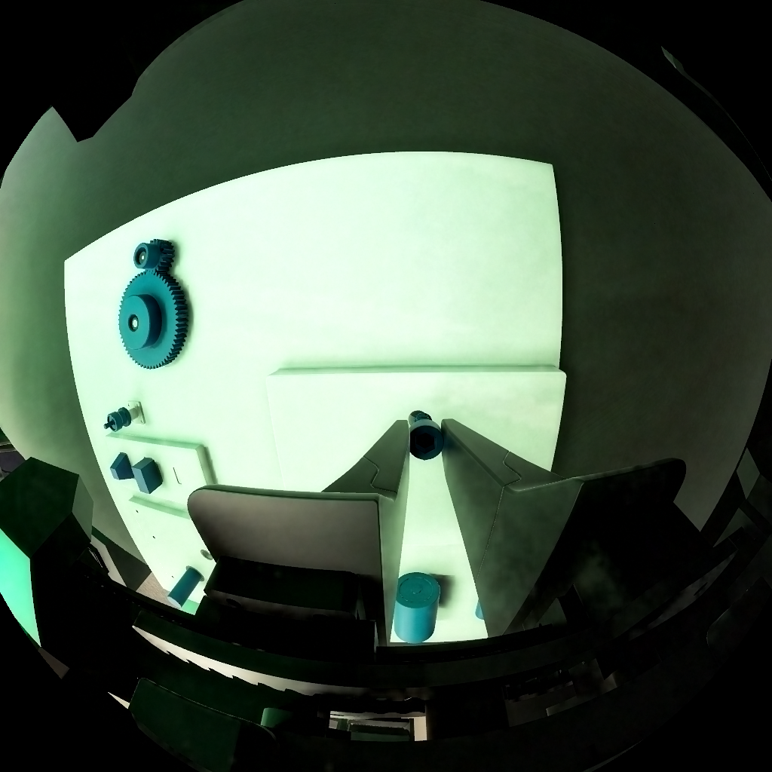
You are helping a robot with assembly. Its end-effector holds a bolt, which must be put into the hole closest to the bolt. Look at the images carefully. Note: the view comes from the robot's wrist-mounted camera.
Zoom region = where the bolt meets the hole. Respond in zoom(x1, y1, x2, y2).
zoom(370, 380, 470, 480)
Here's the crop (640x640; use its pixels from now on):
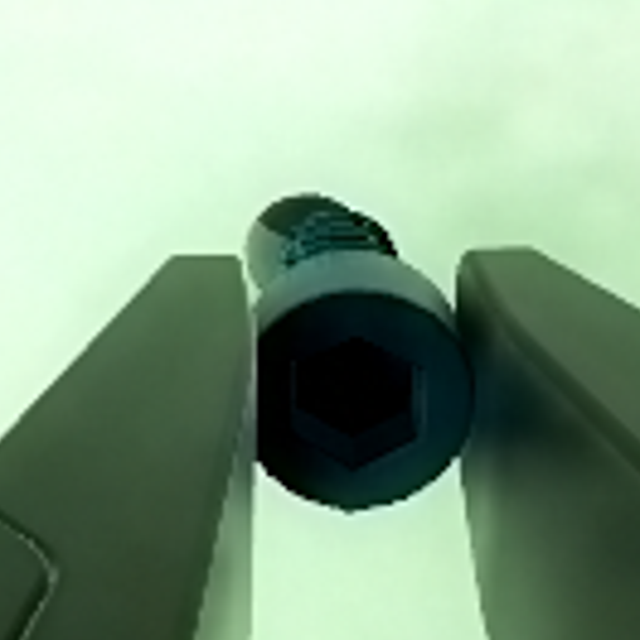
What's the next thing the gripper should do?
Swing the bolt's tail end 6.2° further from the camera, pivoting on its leading end. Move the bolt 0.21 cm to the left and 0.37 cm further from the camera. Then slide it straight in.
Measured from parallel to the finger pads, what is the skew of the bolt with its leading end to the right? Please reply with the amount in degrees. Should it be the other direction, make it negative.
4.4
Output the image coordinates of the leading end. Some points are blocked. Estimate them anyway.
(337, 265)
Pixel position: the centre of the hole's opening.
(306, 252)
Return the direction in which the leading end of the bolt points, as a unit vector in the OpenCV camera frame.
[0.09, -0.16, 0.98]
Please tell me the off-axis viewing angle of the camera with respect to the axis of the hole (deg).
21.9°
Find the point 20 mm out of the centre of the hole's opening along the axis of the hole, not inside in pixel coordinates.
(314, 367)
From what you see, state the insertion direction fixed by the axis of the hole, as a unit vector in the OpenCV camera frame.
[0.07, -0.27, 0.96]
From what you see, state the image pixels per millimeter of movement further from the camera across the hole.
12.5
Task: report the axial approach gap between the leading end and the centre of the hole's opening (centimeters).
1.22 cm
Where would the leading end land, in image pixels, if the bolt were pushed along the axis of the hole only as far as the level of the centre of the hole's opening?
(331, 203)
